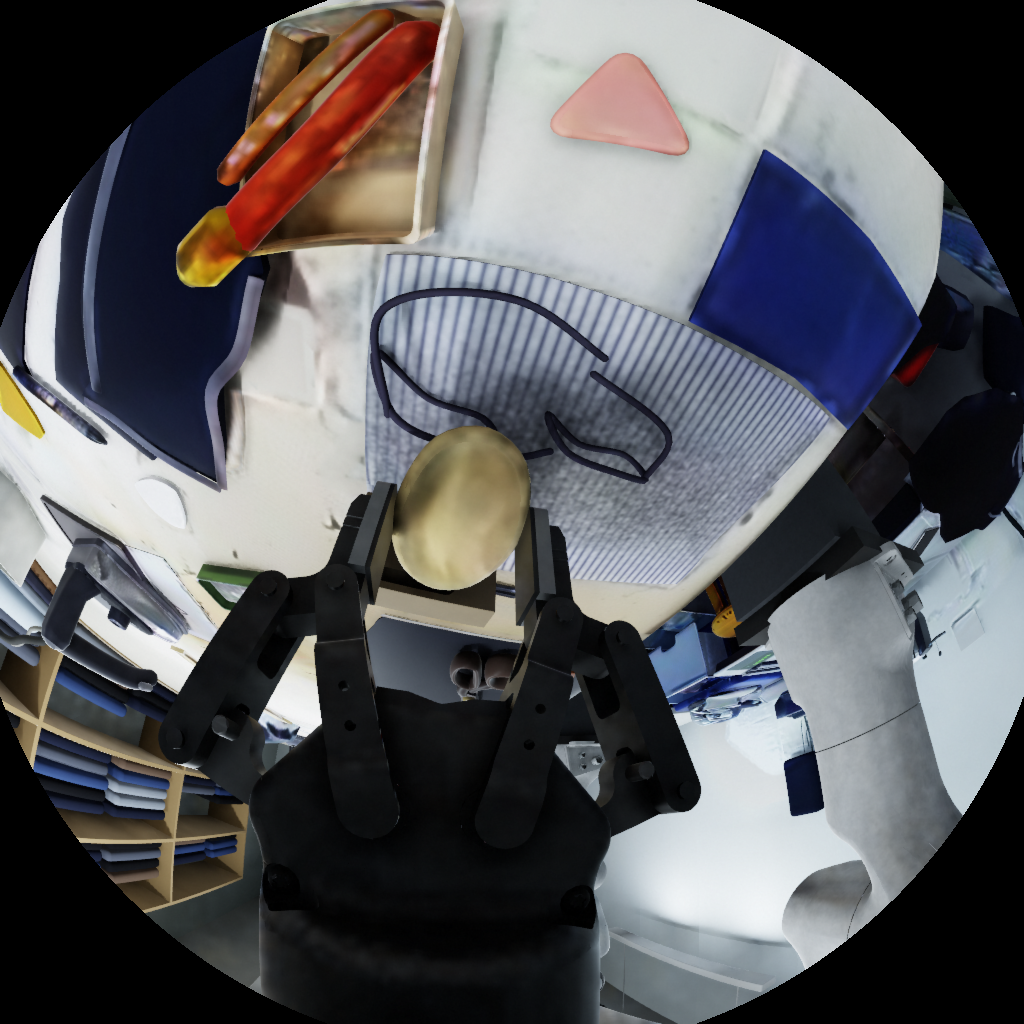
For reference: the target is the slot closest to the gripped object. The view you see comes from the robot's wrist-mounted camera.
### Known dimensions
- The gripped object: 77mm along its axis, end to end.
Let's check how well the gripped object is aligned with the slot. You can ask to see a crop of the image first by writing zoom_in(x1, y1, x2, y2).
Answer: zoom_in(270, 370, 620, 720)
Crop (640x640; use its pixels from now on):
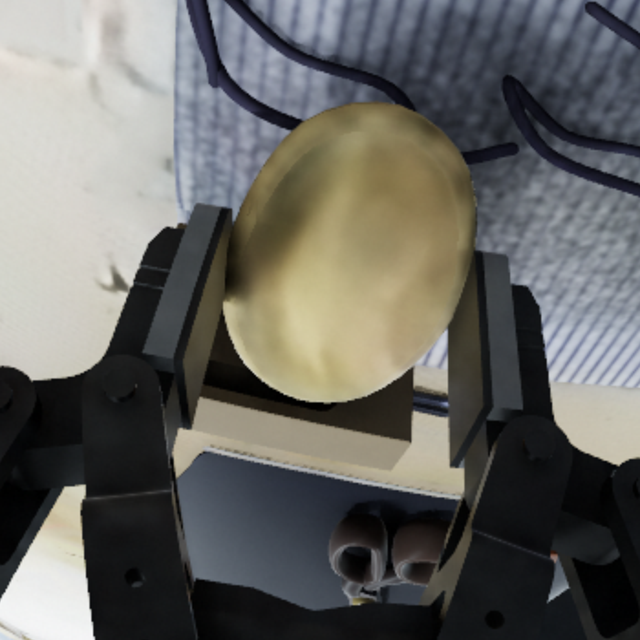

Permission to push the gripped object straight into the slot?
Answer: No. Tilt the gripped object's back end 8° closer to the camera, pivoting on its leading end. Move the gripped object 10.0 mm left and 5.3 mm farther from the camera. Then push it straight in.
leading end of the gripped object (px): (302, 396)
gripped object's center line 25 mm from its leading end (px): (326, 323)
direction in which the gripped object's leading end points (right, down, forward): [-0.34, 0.74, 0.58]
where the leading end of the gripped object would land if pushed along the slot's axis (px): (294, 416)
